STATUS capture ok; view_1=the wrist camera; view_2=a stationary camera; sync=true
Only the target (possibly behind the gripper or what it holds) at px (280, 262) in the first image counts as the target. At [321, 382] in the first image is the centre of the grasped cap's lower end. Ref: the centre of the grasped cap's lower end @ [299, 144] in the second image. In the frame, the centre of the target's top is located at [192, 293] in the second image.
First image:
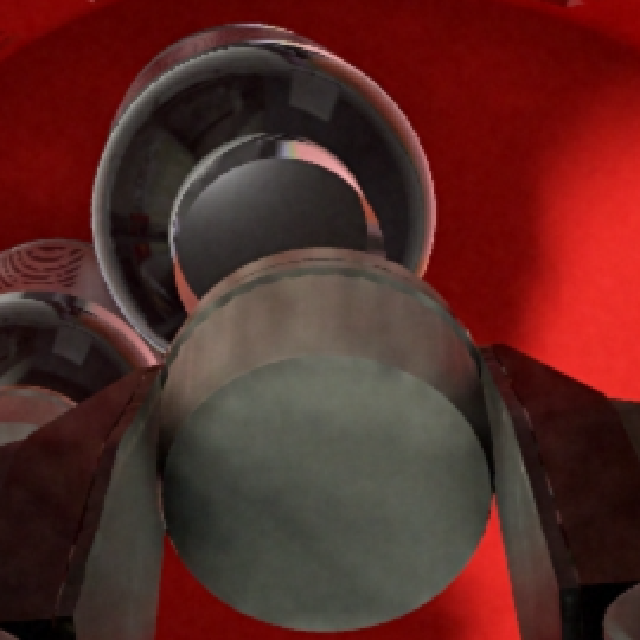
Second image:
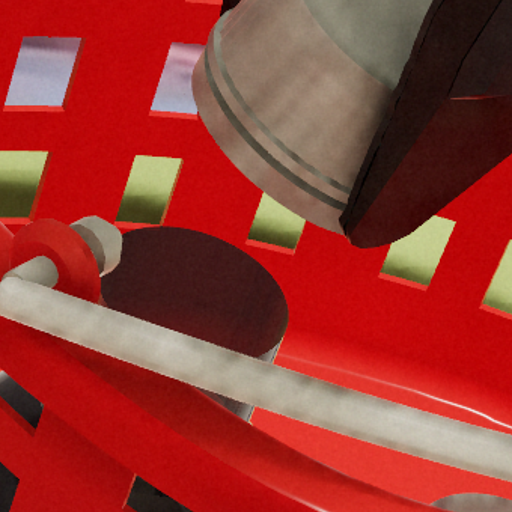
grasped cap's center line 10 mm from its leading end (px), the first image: [323, 441]
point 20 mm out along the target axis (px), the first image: [293, 299]
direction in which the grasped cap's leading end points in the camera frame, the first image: [0.01, -0.40, 0.92]
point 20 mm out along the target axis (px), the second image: [245, 154]
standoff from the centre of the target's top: 18.7 mm
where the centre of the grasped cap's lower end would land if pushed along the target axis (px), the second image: [249, 272]
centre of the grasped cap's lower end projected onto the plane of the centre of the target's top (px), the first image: [306, 339]
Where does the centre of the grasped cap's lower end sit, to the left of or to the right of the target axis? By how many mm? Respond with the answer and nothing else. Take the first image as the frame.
right, 2.7 mm
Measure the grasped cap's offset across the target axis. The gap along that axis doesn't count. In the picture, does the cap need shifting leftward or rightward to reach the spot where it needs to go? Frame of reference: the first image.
It needs shifting leftward.
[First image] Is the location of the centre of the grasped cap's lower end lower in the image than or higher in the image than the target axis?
lower
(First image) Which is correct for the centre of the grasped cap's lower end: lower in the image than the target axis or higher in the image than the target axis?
lower
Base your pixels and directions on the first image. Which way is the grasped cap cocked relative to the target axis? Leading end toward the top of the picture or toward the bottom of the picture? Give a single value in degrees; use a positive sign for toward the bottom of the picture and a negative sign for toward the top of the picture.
-17.0
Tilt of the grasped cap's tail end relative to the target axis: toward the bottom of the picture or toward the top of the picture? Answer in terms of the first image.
down
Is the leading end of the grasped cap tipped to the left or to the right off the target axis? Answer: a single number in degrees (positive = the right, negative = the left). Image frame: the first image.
3.6
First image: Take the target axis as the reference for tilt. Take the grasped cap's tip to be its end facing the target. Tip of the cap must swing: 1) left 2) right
1
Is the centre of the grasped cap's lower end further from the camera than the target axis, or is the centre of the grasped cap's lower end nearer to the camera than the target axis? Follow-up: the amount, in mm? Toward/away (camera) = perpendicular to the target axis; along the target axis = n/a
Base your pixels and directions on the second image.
further, 7.0 mm
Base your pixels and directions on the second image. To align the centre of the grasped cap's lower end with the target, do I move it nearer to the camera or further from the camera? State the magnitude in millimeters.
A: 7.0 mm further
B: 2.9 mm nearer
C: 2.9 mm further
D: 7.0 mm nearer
D
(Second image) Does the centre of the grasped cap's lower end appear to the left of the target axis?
no
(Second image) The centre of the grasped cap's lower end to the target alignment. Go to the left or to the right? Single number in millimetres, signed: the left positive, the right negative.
5.0
